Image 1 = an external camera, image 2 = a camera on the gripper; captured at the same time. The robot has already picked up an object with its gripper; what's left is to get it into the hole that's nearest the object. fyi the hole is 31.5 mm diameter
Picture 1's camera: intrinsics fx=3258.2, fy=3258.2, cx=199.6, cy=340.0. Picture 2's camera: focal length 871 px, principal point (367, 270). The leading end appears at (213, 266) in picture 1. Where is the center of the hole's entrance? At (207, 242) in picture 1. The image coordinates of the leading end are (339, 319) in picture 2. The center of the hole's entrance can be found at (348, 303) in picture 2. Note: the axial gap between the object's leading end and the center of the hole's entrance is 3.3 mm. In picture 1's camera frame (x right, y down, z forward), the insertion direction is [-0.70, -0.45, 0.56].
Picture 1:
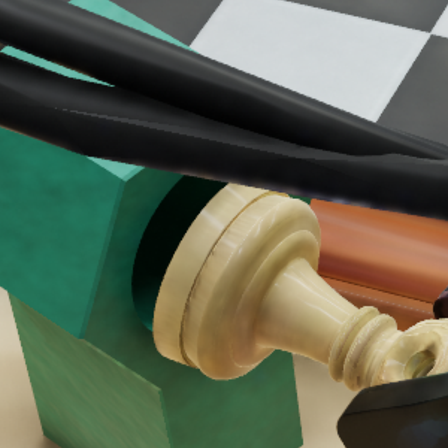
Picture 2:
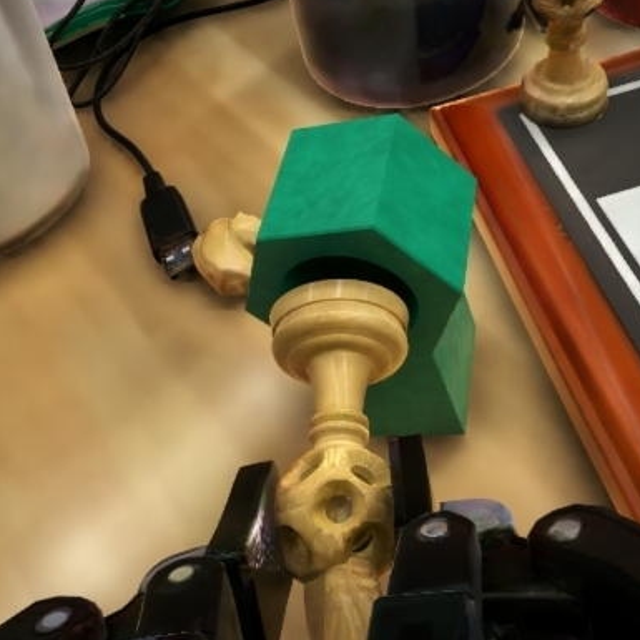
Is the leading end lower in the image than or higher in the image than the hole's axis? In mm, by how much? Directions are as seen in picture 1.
Lower, 2.5 mm
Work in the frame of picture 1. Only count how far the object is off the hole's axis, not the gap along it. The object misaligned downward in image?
Yes
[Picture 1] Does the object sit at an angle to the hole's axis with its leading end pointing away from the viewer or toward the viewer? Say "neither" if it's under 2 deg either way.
Toward
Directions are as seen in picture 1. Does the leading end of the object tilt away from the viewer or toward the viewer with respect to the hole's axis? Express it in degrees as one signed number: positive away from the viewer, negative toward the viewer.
-12
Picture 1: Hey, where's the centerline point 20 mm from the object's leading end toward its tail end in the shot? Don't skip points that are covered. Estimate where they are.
(323, 326)
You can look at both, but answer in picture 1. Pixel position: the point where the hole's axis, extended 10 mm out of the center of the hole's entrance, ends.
(254, 272)
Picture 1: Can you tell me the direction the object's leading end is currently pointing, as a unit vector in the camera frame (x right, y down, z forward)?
[-0.81, -0.45, 0.38]
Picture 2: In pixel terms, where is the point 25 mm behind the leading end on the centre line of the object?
(340, 421)
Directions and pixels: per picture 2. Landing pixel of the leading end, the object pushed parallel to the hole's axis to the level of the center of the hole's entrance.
(341, 307)
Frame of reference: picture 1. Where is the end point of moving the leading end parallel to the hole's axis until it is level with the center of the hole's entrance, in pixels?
(198, 256)
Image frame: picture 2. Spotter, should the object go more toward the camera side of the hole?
Yes
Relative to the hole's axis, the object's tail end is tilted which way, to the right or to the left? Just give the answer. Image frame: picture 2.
Right
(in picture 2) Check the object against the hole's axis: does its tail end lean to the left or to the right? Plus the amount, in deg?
Right, 12 deg
